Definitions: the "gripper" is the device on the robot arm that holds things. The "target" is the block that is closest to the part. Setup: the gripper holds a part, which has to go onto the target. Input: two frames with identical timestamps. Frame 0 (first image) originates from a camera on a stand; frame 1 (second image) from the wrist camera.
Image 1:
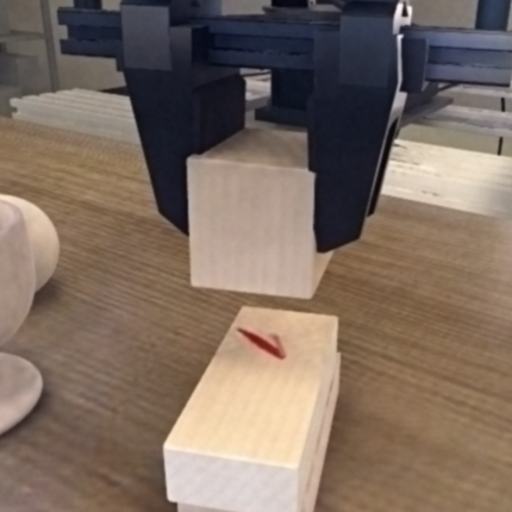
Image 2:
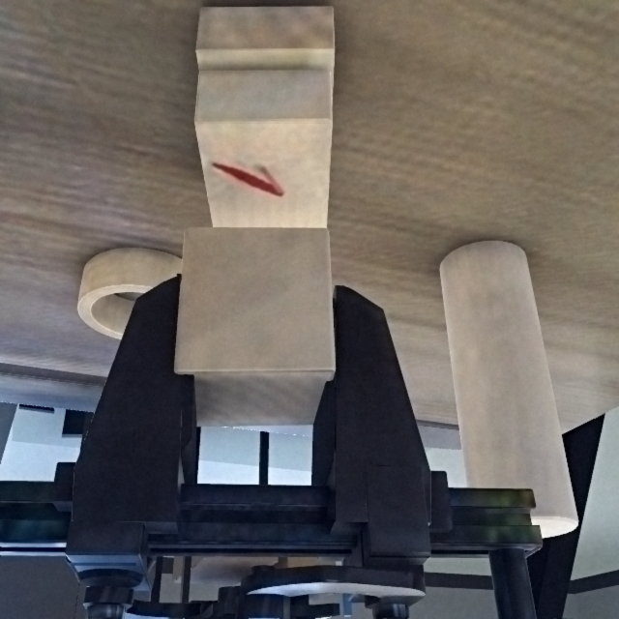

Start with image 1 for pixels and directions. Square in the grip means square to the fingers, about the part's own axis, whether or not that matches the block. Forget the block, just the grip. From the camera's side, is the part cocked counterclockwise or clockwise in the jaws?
counterclockwise
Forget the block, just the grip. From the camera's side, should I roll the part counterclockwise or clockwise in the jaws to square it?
clockwise
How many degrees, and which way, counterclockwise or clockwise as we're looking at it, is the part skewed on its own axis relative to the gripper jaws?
3 degrees counterclockwise
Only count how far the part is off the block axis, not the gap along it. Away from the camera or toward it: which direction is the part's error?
Away from the camera.
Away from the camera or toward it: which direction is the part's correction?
Toward the camera.
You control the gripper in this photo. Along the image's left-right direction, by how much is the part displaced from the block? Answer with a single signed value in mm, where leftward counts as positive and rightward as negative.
-0.8 mm
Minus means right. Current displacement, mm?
-0.8 mm
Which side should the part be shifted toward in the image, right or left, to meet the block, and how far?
Left, 0.8 mm
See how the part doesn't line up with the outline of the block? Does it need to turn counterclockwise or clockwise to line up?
counterclockwise
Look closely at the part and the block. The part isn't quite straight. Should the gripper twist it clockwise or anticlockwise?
anticlockwise
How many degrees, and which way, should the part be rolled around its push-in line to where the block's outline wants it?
3° counterclockwise.
